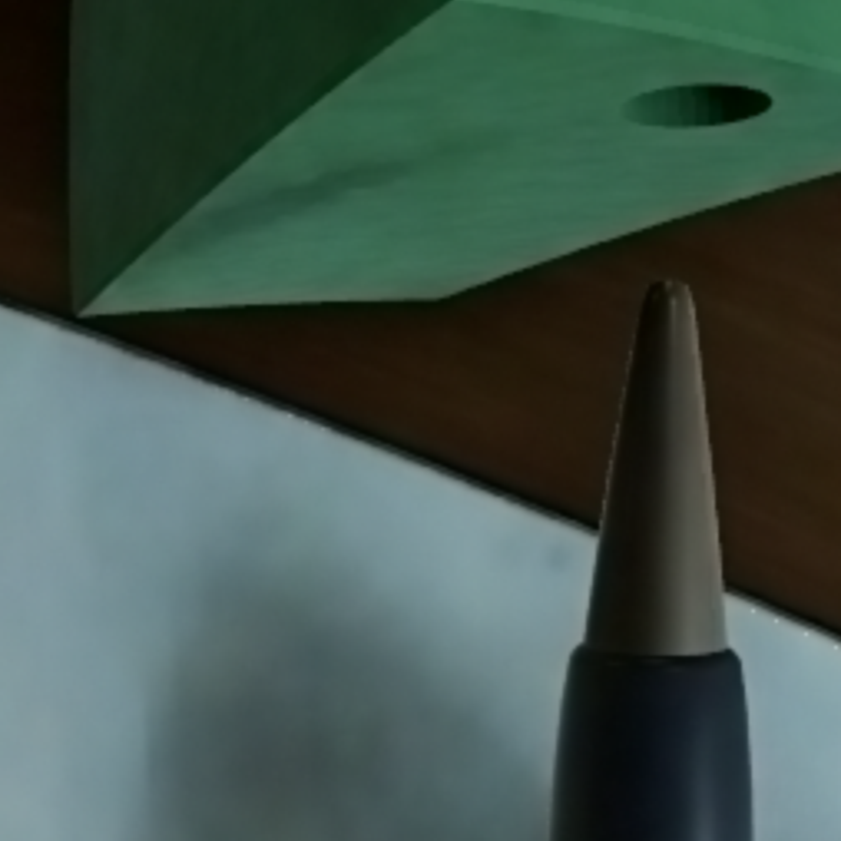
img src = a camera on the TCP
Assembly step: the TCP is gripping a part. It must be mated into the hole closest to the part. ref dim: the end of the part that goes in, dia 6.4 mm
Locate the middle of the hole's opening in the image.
(695, 107)

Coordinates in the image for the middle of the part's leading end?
(668, 279)

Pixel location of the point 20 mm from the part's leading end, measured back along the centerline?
(647, 719)

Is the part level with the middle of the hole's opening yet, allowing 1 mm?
No

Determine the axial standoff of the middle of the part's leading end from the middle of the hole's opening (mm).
9 mm

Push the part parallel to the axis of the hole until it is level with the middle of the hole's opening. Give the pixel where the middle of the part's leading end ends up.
(658, 93)

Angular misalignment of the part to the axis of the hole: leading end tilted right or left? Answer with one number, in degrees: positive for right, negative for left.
7

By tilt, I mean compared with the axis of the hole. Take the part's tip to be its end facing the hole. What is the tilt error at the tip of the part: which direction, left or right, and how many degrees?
Right, 7°

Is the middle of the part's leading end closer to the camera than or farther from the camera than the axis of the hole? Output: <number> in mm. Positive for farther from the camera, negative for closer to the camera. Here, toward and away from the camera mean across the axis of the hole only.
-3

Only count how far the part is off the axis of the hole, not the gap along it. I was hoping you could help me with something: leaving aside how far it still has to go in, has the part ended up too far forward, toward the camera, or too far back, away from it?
forward

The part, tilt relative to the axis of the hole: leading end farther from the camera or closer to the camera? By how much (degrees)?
Closer, 1 degree
